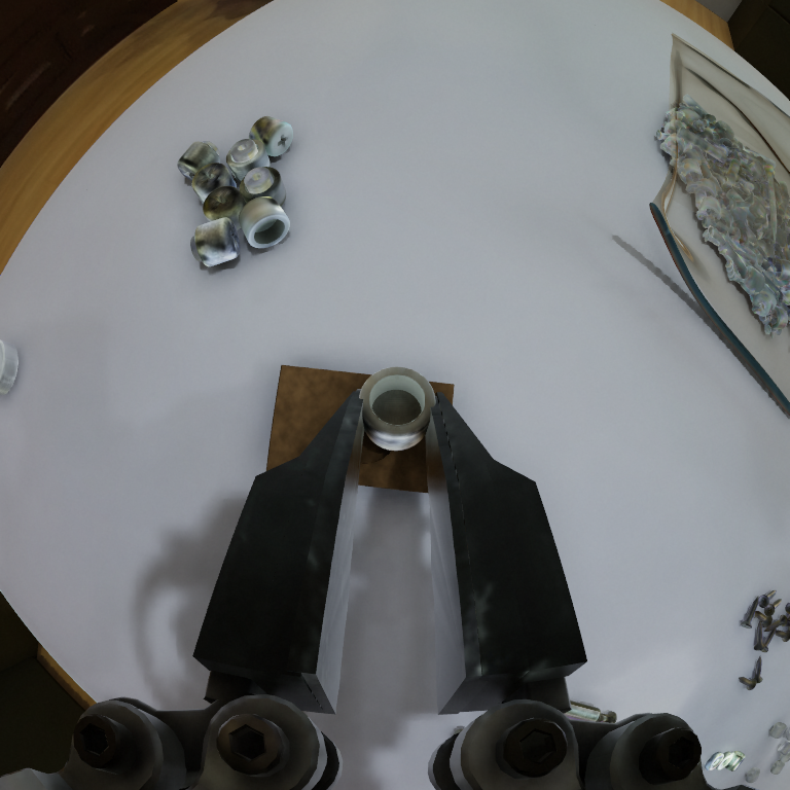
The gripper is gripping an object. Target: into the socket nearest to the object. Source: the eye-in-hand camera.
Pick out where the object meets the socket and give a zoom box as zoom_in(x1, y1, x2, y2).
zoom_in(260, 290, 500, 530)
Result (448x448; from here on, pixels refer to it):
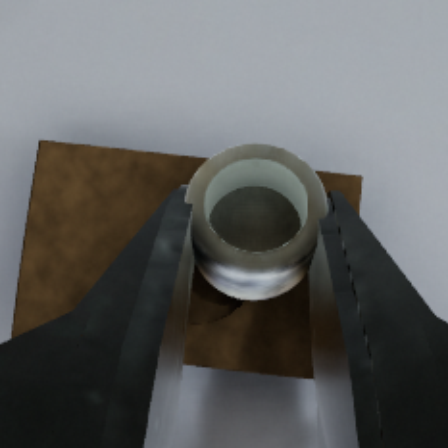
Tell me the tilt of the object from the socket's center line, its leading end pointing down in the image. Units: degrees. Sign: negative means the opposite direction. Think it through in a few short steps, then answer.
Leading end at [253, 246]
10 mm back along its center line: [255, 210]
If it were straight, that would be at [254, 238]
The difference has a component of 28.1 px up in the image
At about 9.5 px/mm, that's 28.1 / 9.5 = 3.0 mm
Its tail end leans asin(3.0 / 10) = 17° that way, so its leading end points down in the image
So: 17
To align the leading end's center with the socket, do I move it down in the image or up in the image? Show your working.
Leading end at [253, 246], socket at [195, 261]
Gap along the axis ≈ 6.2 mm
Pushed straight in, it lands at [252, 250]
Its miss has a component of 11.2 px up in the image
Scale that way ≈ 7.89 px/mm
Offset = 11.2 / 7.89 = 1.4 mm
So: down
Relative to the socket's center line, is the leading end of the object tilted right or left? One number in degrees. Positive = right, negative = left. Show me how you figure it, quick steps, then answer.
Leading end at [253, 246]
10 mm back along its center line: [255, 210]
If it were straight, that would be at [254, 238]
The difference has a component of 2.0 px right
At about 9.56 px/mm, that's 2.0 / 9.56 = 0.2 mm
Its tail end leans asin(0.2 / 10) = 1° that way, so its leading end points left
So: -1
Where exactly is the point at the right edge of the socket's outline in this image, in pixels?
[258, 261]
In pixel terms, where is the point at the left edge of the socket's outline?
[133, 260]
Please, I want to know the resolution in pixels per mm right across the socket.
7.9
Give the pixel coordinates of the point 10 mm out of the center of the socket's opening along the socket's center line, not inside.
[189, 255]
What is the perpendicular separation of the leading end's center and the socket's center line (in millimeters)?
7.4
